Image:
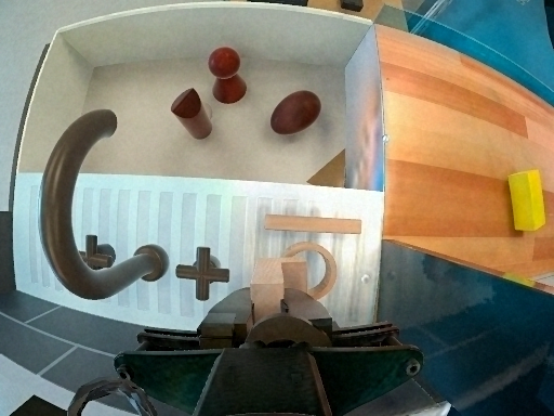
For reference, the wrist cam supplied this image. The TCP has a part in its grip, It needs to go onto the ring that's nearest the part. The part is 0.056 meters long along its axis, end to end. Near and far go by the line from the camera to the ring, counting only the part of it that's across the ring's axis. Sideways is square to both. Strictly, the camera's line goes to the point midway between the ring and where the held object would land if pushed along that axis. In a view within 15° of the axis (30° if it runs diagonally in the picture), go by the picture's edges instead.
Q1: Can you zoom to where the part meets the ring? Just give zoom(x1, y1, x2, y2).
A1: zoom(170, 180, 380, 390)
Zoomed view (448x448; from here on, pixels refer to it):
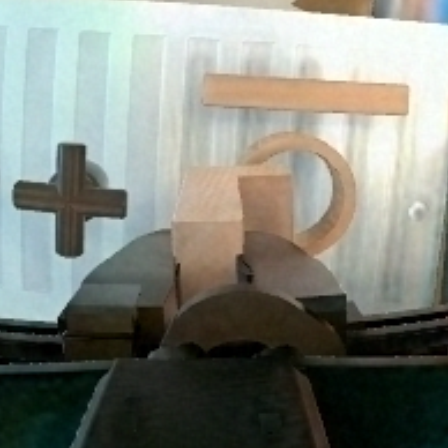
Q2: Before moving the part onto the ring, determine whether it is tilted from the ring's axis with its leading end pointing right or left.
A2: right
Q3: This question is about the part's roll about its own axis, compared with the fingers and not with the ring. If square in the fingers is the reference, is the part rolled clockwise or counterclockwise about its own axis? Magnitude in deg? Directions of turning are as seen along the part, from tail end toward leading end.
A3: 0°
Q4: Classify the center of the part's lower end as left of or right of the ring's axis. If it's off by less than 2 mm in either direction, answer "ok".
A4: left
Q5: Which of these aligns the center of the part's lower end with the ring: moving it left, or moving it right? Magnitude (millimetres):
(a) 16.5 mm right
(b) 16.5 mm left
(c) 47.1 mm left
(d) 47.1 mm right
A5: a
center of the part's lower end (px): (238, 210)
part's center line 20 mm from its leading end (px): (240, 230)
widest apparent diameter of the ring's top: 129 px
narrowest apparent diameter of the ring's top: 121 px
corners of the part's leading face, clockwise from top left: (186, 166), (286, 163), (287, 251), (191, 255)
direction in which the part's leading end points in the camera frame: [-0.02, -0.01, 1.00]
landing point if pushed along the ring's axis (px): (237, 209)
